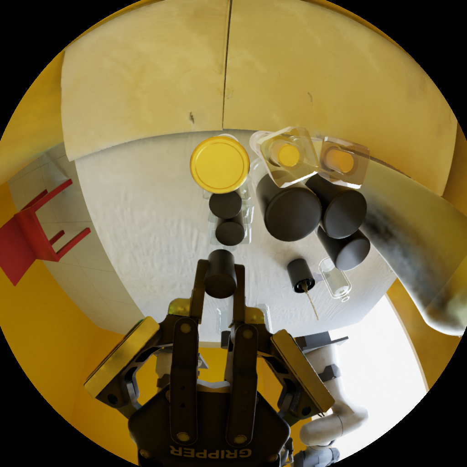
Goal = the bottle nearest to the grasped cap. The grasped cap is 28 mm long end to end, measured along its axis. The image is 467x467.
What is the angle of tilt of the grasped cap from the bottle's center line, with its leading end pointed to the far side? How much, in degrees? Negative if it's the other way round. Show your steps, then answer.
If it were straight, the grasped cap would be seen about 44° from end-on
It's seen about 33° from end-on
Its back end leans 44 - 33 = 11° to the near side, so its leading end points to the far side
Answer: 11
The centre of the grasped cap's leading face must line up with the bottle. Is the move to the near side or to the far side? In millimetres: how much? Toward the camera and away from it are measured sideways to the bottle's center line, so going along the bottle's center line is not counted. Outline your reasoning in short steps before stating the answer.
Leading end at (221, 261), bottle at (229, 245)
Gap along the axis ≈ 18.4 mm
Pushed straight on, it lands at (222, 244)
Its miss has a component of 0.8 px to the near side
Scale that way ≈ 1.01 px/mm
Offset = 0.8 / 1.01 = 0.8 mm
Answer: Far side, 0.8 mm
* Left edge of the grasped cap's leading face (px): (207, 260)
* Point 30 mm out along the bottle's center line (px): (229, 274)
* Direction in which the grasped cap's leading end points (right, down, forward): [-0.04, -0.41, 0.91]
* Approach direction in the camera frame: [-0.01, -0.56, 0.83]
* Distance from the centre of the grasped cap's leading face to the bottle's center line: 6.0 mm
